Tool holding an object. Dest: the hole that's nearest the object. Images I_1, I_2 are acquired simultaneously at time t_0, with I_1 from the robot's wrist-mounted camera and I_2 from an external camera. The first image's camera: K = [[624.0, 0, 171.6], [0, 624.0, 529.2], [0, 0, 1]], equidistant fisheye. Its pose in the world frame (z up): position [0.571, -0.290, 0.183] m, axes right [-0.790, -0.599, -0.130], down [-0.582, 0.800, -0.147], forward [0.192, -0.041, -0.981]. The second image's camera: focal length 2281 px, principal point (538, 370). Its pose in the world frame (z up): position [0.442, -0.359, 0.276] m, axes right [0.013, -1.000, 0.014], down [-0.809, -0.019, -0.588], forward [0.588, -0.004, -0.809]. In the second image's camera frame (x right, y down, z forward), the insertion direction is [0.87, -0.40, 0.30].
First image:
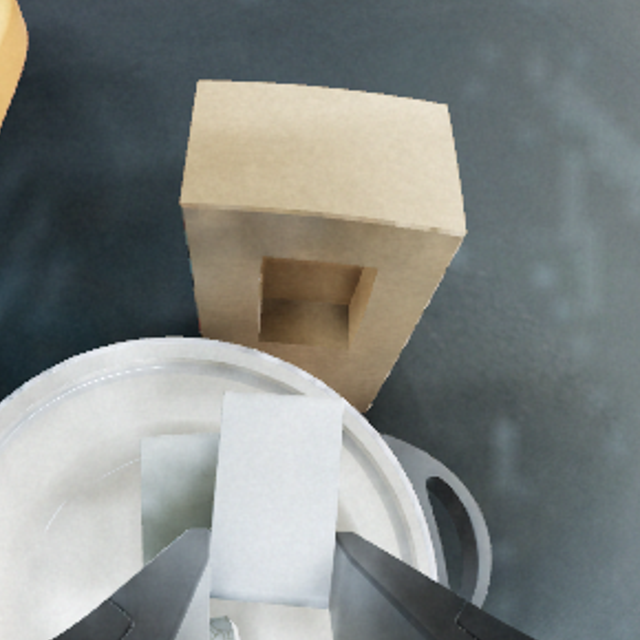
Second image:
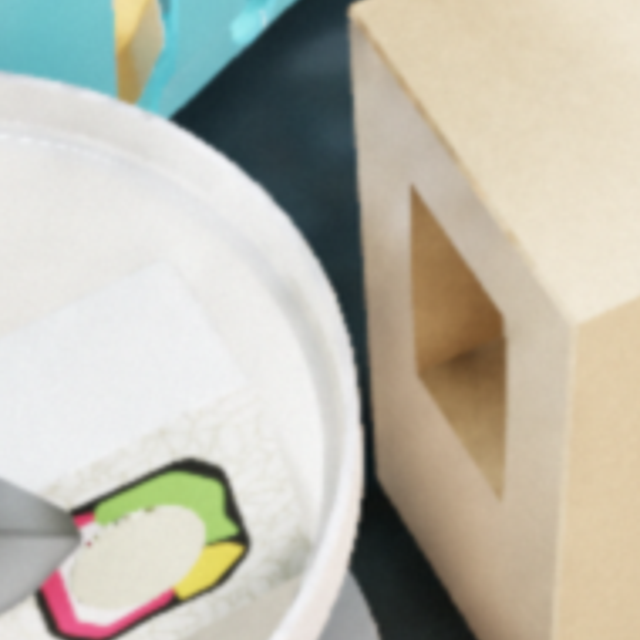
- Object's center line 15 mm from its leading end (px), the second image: (129, 475)
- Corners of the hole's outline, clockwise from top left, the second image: (407, 177), (509, 324), (504, 508), (414, 371)
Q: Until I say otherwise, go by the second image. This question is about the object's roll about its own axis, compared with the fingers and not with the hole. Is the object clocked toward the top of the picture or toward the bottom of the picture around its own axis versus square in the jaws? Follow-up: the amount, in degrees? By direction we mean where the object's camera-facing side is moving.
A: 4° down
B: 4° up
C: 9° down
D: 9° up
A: D
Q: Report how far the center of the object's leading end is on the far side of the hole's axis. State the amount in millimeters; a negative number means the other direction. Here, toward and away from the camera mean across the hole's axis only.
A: 2
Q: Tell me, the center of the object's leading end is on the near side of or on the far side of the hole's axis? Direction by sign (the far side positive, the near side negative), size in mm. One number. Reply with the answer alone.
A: 2
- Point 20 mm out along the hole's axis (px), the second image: (302, 419)
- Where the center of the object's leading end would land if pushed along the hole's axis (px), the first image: (293, 307)
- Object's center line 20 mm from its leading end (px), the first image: (280, 514)
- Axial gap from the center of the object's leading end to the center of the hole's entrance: 25 mm
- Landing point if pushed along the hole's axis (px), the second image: (442, 327)
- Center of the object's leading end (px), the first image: (287, 415)
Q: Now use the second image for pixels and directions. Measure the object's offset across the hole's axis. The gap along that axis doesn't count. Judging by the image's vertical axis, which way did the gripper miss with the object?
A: Up
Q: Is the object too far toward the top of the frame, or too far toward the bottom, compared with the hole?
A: Too far toward the top
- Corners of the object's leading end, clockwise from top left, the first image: (223, 388), (344, 395), (335, 437), (244, 431)
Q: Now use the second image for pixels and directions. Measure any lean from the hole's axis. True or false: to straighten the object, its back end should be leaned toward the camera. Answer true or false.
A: true
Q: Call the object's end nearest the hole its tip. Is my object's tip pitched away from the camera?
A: No.
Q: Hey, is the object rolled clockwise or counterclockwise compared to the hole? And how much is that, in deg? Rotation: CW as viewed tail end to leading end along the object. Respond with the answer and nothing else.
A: 6° counterclockwise
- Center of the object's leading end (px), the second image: (248, 413)
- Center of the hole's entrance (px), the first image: (311, 308)
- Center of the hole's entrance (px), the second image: (458, 349)
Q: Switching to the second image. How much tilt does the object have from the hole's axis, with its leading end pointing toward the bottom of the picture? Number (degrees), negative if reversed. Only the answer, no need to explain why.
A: -4
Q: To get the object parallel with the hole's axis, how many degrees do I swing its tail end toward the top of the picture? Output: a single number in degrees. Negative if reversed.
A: 4
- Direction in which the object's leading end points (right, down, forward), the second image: [0.86, -0.46, 0.22]
